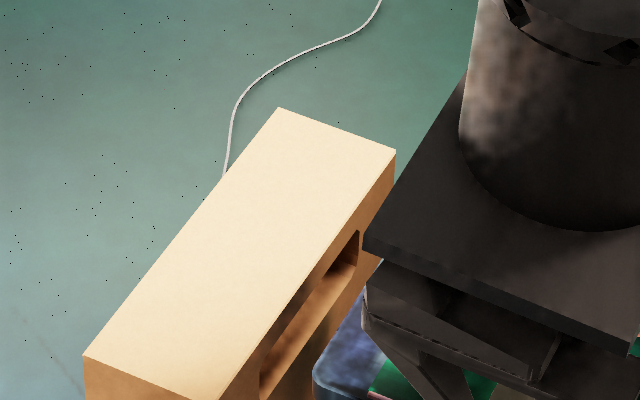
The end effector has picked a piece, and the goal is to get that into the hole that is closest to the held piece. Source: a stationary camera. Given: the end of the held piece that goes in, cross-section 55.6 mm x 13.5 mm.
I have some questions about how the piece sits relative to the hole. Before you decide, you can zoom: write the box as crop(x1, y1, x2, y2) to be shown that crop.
crop(150, 60, 490, 400)
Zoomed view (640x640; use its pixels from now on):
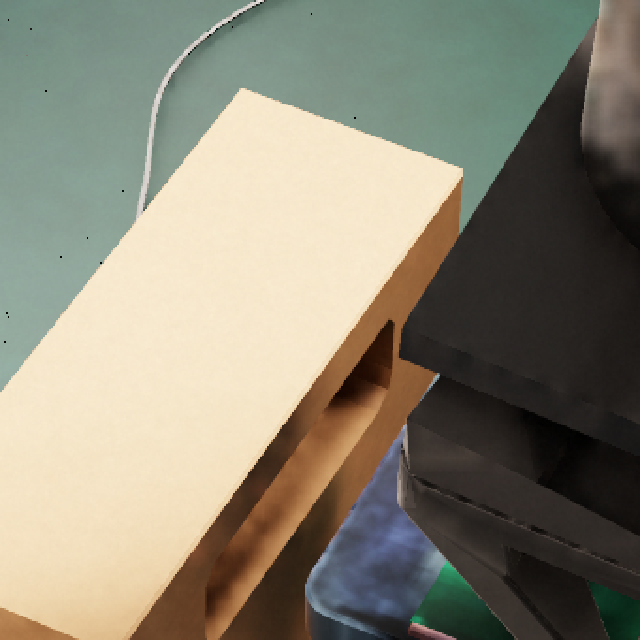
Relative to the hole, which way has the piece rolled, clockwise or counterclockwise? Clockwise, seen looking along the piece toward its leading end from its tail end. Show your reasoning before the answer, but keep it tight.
Across its leading end, its midline runs from (297, 614) to (452, 369)
Matched to the hole, that would run from (297, 608) to (452, 376)
So it's rolled about 3° counterclockwise
Final answer: Counterclockwise
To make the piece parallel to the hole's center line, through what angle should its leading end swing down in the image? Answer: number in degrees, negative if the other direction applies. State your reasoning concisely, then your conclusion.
Leading end at (376, 489)
10 mm back along its center line: (438, 512)
If it were straight, that would be at (438, 513)
The difference has a component of 0.4 px up in the image
At about 6.88 px/mm, that's 0.4 / 6.88 = 0.1 mm
Its tail end leans asin(0.1 / 10) = 1° that way, so its leading end points down in the image
Final answer: -1
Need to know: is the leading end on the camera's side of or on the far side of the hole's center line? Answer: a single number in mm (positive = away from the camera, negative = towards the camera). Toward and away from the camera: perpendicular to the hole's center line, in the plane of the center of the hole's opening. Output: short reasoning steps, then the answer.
Leading end at (376, 489), hole at (302, 480)
Gap along the axis ≈ 11.6 mm
Pushed straight in, it lands at (306, 461)
Its miss has a component of 3.2 px towards the camera
Scale that way ≈ 2.01 px/mm
Offset = 3.2 / 2.01 = 1.6 mm
Final answer: -1.6
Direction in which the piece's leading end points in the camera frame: [-0.90, -0.33, 0.30]
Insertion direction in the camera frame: [-0.89, -0.33, 0.31]
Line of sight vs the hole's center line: 73°
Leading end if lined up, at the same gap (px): (372, 508)
